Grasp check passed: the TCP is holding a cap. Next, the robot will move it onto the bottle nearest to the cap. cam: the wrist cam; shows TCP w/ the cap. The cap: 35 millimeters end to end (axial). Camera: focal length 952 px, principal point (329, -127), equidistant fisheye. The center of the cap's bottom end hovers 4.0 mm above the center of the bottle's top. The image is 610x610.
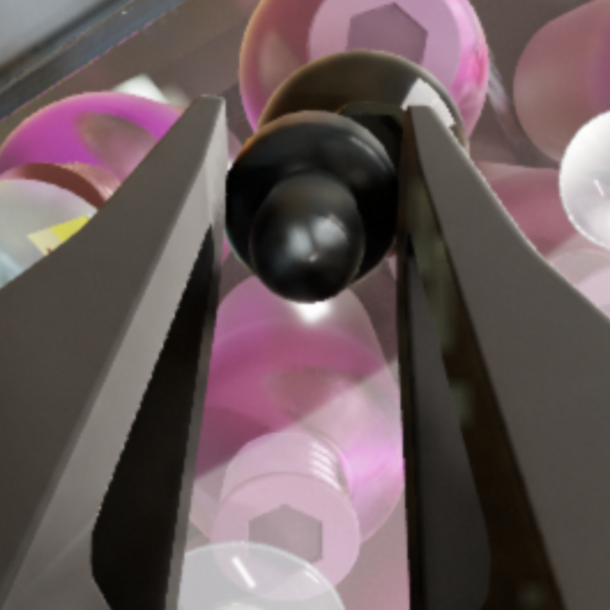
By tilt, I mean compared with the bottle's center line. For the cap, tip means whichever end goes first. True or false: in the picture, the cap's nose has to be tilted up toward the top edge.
False
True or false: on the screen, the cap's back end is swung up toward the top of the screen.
False
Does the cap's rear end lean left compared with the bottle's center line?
Yes
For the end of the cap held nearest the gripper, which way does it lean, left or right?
left
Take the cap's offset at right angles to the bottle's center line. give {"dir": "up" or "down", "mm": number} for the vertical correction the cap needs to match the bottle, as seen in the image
{"dir": "up", "mm": 3.9}
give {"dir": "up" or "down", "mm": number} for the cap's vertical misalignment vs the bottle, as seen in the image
{"dir": "down", "mm": 3.9}
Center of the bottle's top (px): (371, 160)
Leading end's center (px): (313, 191)
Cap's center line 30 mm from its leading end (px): (306, 249)
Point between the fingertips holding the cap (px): (314, 140)
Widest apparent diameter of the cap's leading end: 167 px
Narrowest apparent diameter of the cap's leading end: 160 px
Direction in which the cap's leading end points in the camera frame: [0.01, 0.13, 0.99]
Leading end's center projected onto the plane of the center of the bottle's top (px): (313, 189)
